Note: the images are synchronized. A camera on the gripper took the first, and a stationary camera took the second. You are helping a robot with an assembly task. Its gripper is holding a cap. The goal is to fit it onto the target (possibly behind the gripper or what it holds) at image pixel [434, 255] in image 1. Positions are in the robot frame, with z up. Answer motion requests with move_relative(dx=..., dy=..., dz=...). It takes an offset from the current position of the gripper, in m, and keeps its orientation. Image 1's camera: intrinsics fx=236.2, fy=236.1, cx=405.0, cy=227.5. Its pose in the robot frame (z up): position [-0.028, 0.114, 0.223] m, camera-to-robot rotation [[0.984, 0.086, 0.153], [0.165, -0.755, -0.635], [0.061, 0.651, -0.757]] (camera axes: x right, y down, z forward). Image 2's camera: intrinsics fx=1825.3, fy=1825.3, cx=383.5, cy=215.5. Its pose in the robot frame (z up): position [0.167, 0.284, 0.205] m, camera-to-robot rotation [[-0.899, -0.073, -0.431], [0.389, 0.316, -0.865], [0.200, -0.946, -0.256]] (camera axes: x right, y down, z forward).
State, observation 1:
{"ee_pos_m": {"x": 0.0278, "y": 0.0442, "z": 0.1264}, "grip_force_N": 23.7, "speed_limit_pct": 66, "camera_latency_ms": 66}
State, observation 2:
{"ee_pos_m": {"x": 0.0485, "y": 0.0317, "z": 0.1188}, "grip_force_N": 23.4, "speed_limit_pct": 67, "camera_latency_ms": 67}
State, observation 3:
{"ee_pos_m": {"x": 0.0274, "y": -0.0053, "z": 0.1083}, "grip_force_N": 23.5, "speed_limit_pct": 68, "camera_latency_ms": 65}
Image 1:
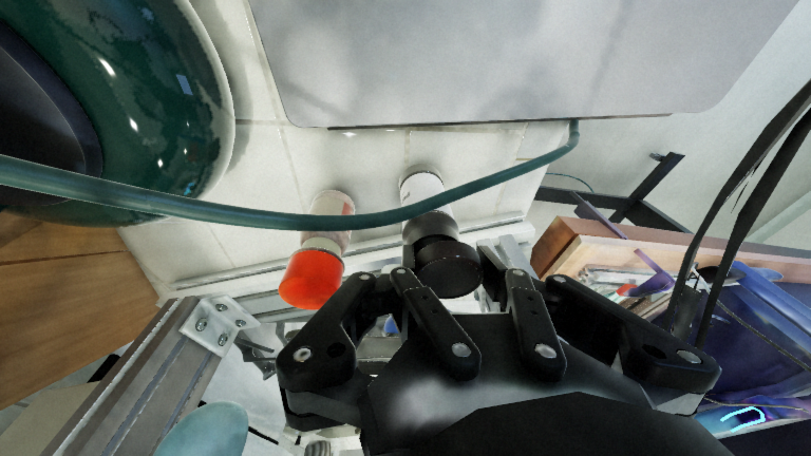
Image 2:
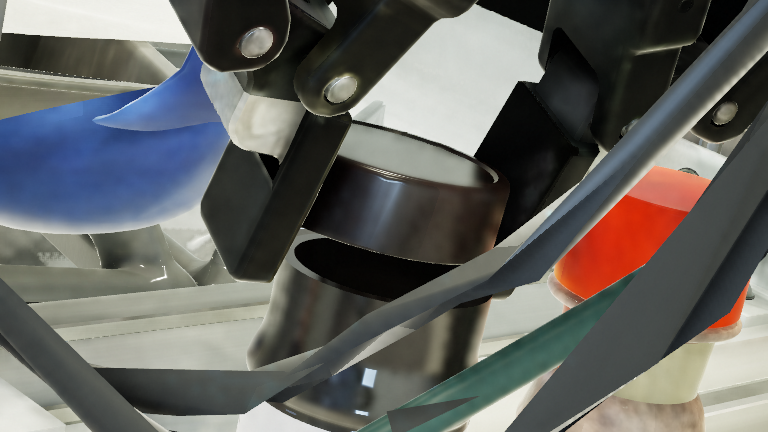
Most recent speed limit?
68%
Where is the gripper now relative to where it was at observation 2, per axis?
{"x": -0.0211, "y": -0.0370, "z": -0.0105}
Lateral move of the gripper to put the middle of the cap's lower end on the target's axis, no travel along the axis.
move_relative(dx=-0.0061, dy=-0.0020, dz=0.0000)
